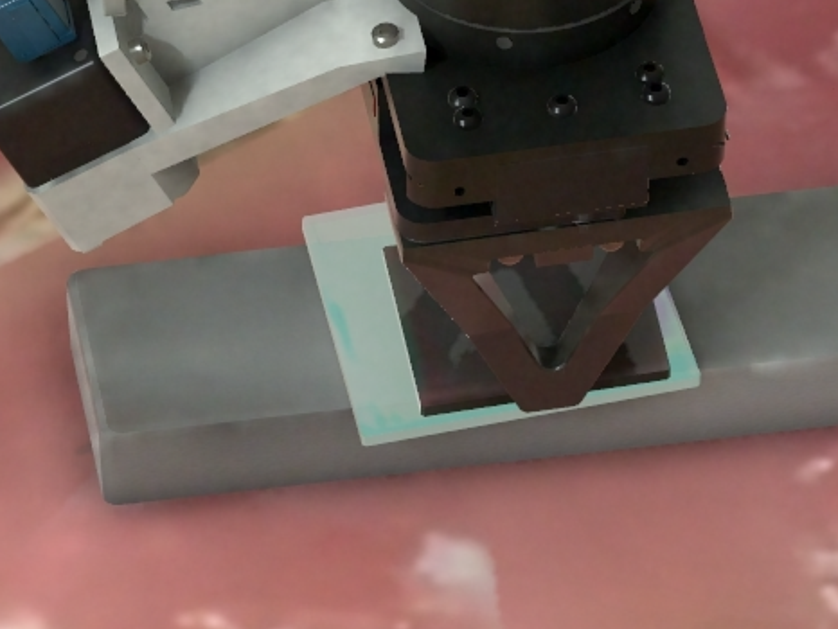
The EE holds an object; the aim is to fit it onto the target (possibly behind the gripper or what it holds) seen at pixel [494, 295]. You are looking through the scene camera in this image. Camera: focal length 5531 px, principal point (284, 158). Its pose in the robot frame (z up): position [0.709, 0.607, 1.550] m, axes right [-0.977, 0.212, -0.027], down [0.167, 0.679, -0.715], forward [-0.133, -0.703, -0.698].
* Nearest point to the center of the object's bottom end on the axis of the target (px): (494, 287)

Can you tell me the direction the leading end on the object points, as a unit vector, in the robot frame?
[0.00, 0.01, -1.00]
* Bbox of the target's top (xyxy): [293, 159, 703, 438]
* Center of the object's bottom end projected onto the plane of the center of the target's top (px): (527, 325)
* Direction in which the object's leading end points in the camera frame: [0.03, 0.72, 0.69]

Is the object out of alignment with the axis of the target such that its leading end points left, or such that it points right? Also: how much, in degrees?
0°

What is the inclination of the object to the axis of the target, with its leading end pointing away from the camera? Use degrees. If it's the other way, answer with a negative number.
0

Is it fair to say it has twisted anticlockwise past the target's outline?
No

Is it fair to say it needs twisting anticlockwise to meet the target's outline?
Yes

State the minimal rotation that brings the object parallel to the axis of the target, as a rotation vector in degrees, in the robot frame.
[0, 0, 0]

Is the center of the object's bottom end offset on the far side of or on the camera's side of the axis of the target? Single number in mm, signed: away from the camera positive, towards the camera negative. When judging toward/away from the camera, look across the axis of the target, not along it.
-9

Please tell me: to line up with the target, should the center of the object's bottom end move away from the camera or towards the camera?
Away

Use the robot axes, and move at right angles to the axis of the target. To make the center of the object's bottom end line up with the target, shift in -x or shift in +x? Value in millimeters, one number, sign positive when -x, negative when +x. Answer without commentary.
-5
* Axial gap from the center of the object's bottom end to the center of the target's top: 2 mm
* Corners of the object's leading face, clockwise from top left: (379, 256), (629, 221), (679, 379), (421, 417)

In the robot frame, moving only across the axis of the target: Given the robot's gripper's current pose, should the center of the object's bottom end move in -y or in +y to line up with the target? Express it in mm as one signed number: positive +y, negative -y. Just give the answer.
-10

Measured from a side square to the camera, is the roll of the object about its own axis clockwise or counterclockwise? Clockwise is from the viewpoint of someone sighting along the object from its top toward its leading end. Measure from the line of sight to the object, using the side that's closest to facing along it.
Counterclockwise
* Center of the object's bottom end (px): (527, 317)
